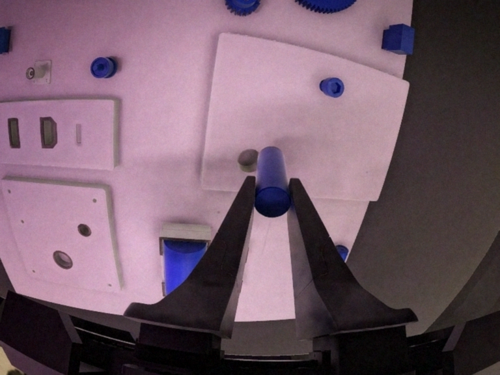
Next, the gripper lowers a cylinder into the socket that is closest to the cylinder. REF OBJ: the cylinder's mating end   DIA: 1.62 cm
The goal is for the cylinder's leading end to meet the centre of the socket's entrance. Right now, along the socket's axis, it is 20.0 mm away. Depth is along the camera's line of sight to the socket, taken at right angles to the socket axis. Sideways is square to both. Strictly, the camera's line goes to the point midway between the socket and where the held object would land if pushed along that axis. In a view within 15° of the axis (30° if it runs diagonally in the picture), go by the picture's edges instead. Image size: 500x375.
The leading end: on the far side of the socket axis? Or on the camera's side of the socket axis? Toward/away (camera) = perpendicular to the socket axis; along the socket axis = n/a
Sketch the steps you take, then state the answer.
Leading end at (271, 158), socket at (249, 160)
Gap along the axis ≈ 20.0 mm
Pushed straight in, it lands at (264, 149)
Its miss has a component of 2.2 px towards the camera
Scale that way ≈ 1.39 px/mm
Offset = 2.2 / 1.39 = 1.6 mm
So: camera's side
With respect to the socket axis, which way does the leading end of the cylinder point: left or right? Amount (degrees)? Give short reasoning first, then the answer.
Leading end at (271, 158)
30 mm back along its center line: (271, 181)
If it were straight, that would be at (284, 176)
The difference has a component of 13.9 px left
At about 2.0 px/mm, that's 13.9 / 2.0 = 7.0 mm
Its rear end leans asin(7.0 / 30) = 13° that way, so its leading end points right
So: right, 13°
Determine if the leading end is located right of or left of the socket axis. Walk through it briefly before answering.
Leading end at (271, 158), socket at (249, 160)
Gap along the axis ≈ 20.0 mm
Pushed straight in, it lands at (264, 149)
Its miss has a component of 18.5 px right
Scale that way ≈ 1.48 px/mm
Offset = 18.5 / 1.48 = 12.5 mm
So: right
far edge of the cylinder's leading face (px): (277, 169)
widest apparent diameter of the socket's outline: 25 px
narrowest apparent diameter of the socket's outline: 23 px
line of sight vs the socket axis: 20°
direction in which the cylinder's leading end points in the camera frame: [0.07, -0.49, 0.87]
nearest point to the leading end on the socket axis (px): (254, 171)
